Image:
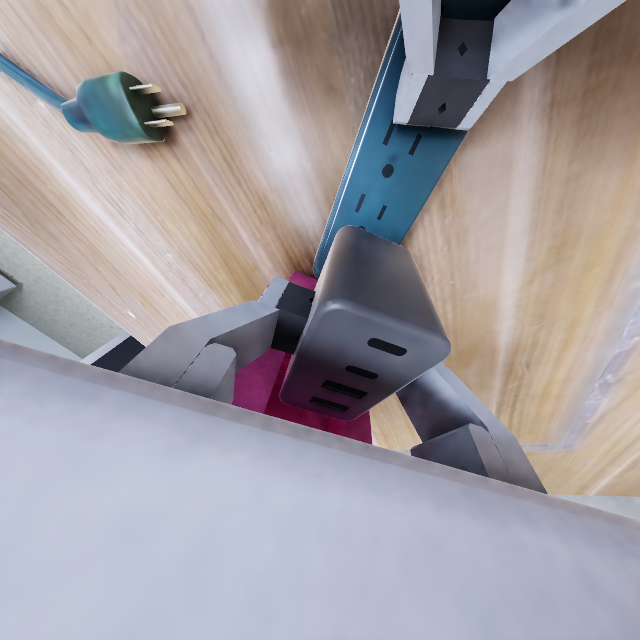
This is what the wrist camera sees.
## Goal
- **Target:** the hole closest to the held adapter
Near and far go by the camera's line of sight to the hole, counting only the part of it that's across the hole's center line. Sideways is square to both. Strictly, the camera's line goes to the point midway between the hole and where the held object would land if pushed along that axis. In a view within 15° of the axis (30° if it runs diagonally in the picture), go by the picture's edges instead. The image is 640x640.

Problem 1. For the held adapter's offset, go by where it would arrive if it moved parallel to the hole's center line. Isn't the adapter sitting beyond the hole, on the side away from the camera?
Yes
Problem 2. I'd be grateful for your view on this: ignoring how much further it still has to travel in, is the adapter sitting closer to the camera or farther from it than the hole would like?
farther
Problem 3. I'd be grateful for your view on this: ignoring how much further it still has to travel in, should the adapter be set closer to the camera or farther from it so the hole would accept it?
closer
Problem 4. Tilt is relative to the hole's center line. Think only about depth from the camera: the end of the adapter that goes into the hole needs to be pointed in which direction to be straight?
Toward the camera
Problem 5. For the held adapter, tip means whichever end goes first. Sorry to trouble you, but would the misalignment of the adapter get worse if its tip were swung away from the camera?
Yes
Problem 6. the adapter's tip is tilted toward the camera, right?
no
